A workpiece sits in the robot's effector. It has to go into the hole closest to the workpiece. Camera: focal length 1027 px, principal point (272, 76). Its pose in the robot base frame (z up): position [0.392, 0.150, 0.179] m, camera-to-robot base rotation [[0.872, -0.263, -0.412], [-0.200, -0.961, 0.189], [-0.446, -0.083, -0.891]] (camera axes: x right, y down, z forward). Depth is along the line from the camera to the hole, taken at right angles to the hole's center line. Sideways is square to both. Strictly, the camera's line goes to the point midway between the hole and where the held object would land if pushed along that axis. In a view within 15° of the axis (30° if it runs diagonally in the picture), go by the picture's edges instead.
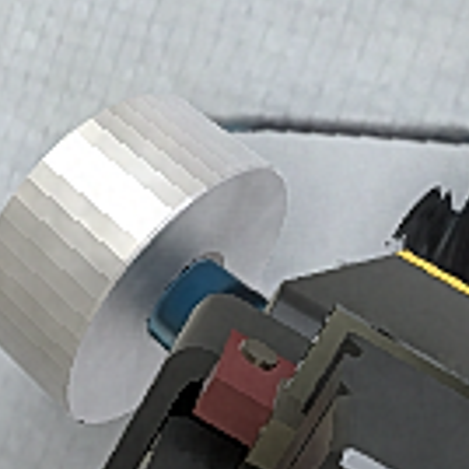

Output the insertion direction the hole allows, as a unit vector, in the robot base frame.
[-0.69, 0.72, 0.00]

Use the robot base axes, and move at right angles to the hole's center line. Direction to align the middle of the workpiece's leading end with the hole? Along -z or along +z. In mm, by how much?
-z, 3.3 mm

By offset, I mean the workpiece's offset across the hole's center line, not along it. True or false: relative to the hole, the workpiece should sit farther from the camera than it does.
True

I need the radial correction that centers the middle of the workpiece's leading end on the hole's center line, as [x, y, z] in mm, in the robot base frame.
[-0.7, -0.7, -3.3]
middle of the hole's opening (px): (186, 296)
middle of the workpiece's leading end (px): (182, 297)
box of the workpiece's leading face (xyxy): [147, 257, 216, 336]
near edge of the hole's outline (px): (170, 283)
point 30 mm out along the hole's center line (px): (334, 422)
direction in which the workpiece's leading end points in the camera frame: [-0.74, -0.52, 0.43]
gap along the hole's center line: 0.9 mm
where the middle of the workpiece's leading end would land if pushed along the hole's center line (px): (178, 293)
